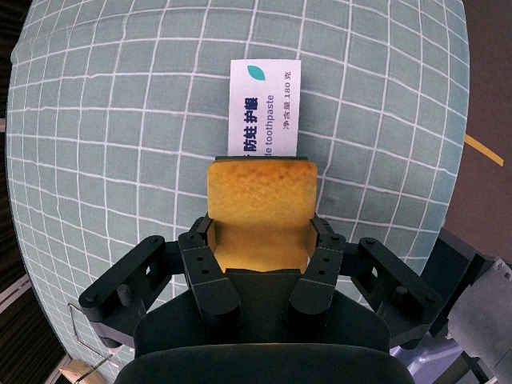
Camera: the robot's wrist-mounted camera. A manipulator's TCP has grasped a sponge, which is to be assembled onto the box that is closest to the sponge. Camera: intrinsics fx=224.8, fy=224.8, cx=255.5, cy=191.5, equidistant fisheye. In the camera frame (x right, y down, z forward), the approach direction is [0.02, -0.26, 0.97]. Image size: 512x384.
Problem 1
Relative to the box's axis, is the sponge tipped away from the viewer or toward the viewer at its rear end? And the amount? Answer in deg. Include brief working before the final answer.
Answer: Leading end at [261, 219]
30 mm back along its center line: [261, 238]
If it were straight, that would be at [261, 236]
The difference has a component of 1.9 px away from the viewer
At about 1.37 px/mm, that's 1.9 / 1.37 = 1.4 mm
Its rear end leans asin(1.4 / 30) = 3° that way, so its leading end points toward the viewer
Answer: 3° away
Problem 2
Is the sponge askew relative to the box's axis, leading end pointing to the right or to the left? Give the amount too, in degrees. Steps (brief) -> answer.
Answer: Leading end at [261, 219]
30 mm back along its center line: [261, 238]
If it were straight, that would be at [261, 236]
The difference has a component of 0.2 px to the right
At about 1.54 px/mm, that's 0.2 / 1.54 = 0.1 mm
Its rear end leans asin(0.1 / 30) = 0° that way
Answer: 0°
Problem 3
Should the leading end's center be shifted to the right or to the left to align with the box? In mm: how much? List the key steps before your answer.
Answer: Leading end at [261, 219], box at [260, 204]
Gap along the axis ≈ 4.2 mm
Pushed straight on, it lands at [261, 217]
Its miss has a component of 0.6 px to the right
Scale that way ≈ 1.28 px/mm
Offset = 0.6 / 1.28 = 0.5 mm
Answer: 0.5 mm left
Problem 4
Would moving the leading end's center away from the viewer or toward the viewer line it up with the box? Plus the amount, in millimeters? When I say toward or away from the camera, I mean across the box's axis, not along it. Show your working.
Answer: Leading end at [261, 219], box at [260, 204]
Gap along the axis ≈ 4.2 mm
Pushed straight on, it lands at [261, 217]
Its miss has a component of 12.6 px away from the viewer
Scale that way ≈ 1.2 px/mm
Offset = 12.6 / 1.2 = 10.5 mm
Answer: 10.5 mm toward
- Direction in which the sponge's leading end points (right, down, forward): [0.02, -0.30, 0.95]
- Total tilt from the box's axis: 3°
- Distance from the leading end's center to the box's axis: 10.5 mm
